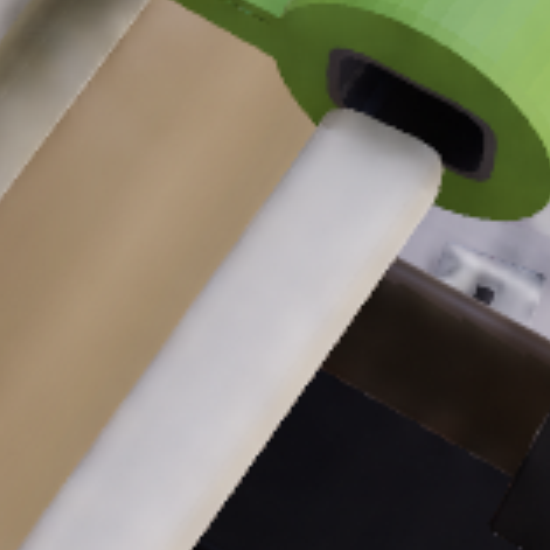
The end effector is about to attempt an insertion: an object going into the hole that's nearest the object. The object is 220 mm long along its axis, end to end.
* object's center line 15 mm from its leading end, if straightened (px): [187, 430]
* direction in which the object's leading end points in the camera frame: [0.54, -0.70, 0.46]
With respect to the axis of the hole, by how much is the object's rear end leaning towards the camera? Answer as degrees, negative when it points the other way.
12
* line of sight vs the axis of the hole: 64°
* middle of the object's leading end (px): [385, 149]
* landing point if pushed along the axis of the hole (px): [408, 116]
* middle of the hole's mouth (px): [410, 115]
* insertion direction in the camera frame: [0.58, -0.77, 0.26]
